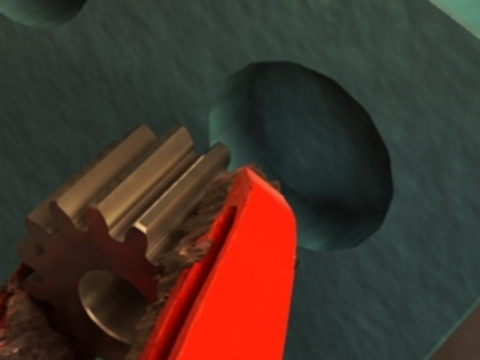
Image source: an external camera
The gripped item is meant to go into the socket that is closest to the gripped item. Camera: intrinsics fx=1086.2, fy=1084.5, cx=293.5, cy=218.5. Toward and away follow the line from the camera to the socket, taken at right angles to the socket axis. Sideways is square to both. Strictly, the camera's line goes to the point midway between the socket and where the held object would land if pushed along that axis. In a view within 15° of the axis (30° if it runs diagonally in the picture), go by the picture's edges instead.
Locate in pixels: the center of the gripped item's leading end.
(197, 223)
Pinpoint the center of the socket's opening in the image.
(297, 159)
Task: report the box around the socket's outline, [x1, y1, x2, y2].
[209, 61, 393, 251]
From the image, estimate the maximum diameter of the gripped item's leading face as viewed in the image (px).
231 px
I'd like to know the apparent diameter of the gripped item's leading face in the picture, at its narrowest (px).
149 px
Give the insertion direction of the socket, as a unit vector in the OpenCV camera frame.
[0.51, -0.49, 0.71]
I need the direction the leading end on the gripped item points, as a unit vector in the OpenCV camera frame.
[0.46, -0.56, 0.69]
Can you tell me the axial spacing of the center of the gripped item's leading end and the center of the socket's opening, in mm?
29.8 mm
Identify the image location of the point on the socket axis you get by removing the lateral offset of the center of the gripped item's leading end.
(213, 233)
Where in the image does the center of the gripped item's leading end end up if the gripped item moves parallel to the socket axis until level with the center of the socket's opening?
(281, 150)
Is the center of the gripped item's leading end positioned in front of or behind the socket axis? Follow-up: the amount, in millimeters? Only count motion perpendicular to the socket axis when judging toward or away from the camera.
behind, 1.5 mm
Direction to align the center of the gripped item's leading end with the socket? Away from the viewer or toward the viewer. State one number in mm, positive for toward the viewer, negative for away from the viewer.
1.5
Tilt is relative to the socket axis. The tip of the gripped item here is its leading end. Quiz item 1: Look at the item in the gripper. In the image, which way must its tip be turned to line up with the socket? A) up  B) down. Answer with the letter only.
B
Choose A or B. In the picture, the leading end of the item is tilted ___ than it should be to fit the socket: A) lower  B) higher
B
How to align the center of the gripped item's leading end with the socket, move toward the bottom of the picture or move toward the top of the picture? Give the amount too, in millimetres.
down, 3.4 mm
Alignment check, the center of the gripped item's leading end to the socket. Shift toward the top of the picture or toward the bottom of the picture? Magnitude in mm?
down, 3.4 mm
